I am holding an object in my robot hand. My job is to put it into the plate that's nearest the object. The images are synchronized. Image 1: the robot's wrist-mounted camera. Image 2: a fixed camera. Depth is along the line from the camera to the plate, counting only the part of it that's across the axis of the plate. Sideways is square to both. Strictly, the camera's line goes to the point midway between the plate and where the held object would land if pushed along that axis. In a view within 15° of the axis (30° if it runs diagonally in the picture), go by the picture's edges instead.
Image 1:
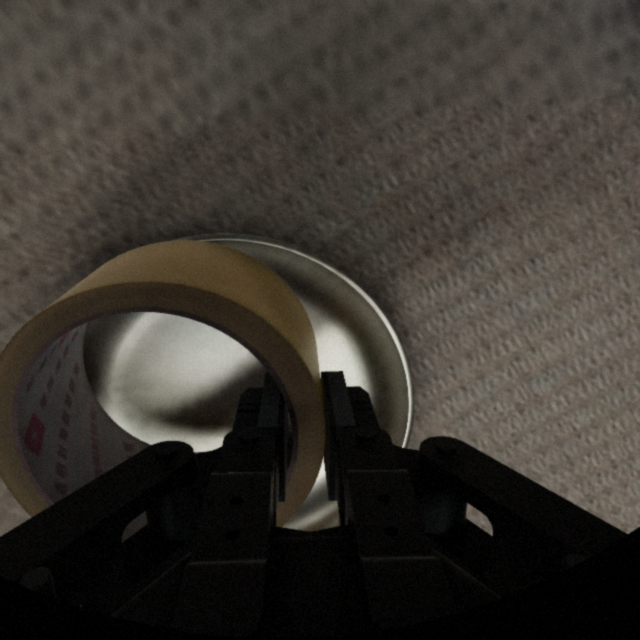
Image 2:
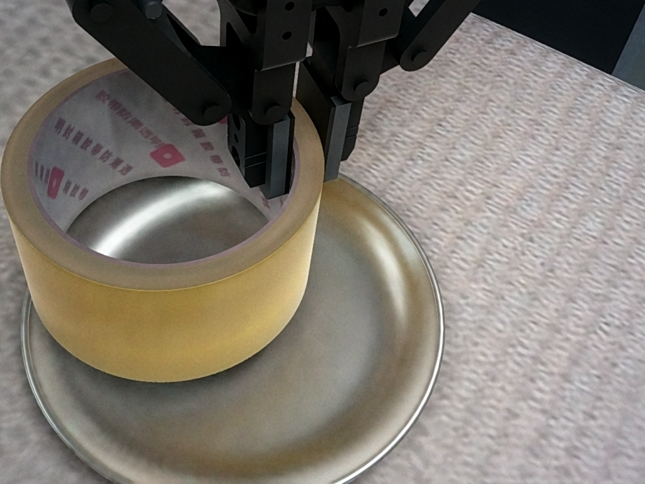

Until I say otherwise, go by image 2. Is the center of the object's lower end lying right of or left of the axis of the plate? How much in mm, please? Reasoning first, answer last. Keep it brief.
Leading end at [171, 259], plate at [237, 305]
Gap along the axis ≈ 3.2 mm
Pushed straight in, it lands at [172, 265]
Its miss has a component of 63.6 px left
Scale that way ≈ 3.0 px/mm
Offset = 63.6 / 3.0 = 21.2 mm
Answer: Left, 21.2 mm
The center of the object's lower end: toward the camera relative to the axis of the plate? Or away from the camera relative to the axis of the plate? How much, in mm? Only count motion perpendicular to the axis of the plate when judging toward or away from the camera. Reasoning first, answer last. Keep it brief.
Image 2: leading end at [171, 259], plate at [237, 305]
Image 1: leading end at [189, 362], plate at [233, 414]
Let g be the gap along the axis, d the offset away from image 2's camera, and s the offset to the right in image 2
s ≈ -21.2 mm
In image 2 it looks 15.1 mm out along the axis: 0.52 g + 0.85 d + 0.06 s = 15.1
In image 1 it looks -14.8 mm out along the axis: 0.5 g - 0.87 d + 0.07 s = -14.8
Solving: g = 3.3 mm, d = 17.2 mm
Answer: Away, 17.2 mm
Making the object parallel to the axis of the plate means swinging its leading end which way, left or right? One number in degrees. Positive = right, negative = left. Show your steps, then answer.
Leading end at [171, 259]
50 mm back along its center line: [166, 162]
If it were straight, that would be at [163, 163]
The difference has a component of 3.4 px right
At about 3.46 px/mm, that's 3.4 / 3.46 = 1.0 mm
Its back end leans asin(1.0 / 50) = 1° that way, so its leading end points left
Answer: 1
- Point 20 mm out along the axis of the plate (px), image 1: [226, 442]
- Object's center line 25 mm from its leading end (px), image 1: [176, 394]
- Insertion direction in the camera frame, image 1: [-0.03, -0.33, 0.94]
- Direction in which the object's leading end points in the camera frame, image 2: [-0.10, 0.59, 0.80]
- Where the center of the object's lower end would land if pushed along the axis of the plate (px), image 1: [191, 359]
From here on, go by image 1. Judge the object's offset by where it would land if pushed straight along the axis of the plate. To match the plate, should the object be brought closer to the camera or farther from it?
Farther
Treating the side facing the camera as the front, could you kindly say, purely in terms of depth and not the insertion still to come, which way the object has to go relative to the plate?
Toward the back
